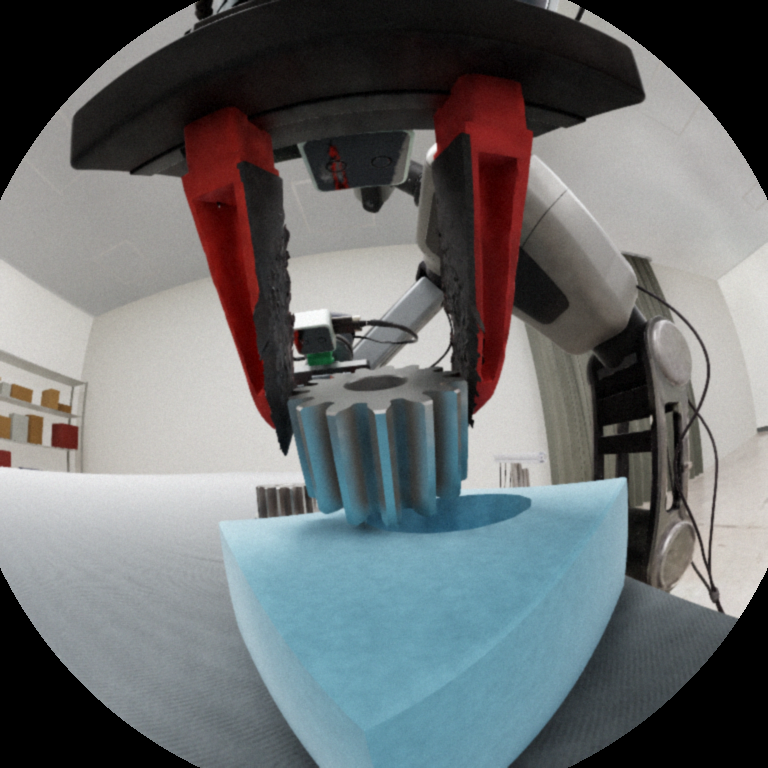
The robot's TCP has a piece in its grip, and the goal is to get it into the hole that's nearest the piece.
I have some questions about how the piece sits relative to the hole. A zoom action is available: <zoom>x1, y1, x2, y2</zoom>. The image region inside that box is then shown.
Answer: <zoom>180, 240, 600, 660</zoom>
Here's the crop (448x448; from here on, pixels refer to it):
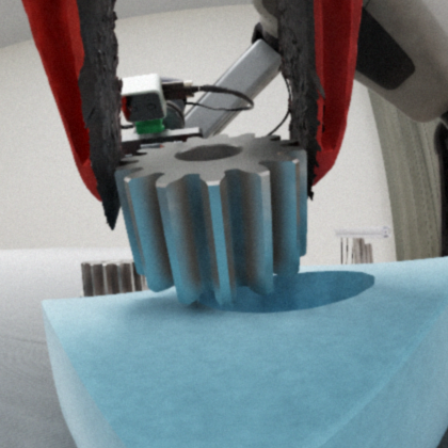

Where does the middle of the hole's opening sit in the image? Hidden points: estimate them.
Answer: [286, 287]

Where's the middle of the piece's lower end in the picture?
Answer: [220, 251]

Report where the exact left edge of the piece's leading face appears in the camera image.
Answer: [139, 253]

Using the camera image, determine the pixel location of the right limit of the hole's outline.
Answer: [369, 273]

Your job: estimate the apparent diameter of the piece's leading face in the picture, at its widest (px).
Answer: 169 px

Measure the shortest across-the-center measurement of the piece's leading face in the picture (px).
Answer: 90 px

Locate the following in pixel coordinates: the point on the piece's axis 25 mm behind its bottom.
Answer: [209, 154]

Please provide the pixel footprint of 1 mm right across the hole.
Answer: 4.0

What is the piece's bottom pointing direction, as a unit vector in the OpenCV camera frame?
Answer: [0.10, 0.97, 0.24]

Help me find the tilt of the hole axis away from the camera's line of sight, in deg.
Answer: 78°

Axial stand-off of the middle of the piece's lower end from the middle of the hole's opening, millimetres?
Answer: 11.0 mm

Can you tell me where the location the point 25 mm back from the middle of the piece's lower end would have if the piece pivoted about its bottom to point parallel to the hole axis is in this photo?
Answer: [211, 154]

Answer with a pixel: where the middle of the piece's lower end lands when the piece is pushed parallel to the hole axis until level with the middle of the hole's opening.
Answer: [224, 293]

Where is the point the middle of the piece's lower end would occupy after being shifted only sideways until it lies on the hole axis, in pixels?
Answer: [282, 244]

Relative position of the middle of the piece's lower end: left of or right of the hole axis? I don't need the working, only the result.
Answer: left

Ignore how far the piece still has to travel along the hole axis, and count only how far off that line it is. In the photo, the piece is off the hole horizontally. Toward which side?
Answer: The left side

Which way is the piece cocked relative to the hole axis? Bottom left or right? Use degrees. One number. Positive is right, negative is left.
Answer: -1

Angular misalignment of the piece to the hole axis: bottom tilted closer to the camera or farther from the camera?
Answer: farther

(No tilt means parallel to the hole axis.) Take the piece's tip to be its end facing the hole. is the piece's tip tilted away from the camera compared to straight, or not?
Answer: yes

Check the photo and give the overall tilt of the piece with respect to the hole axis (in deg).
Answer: 28°
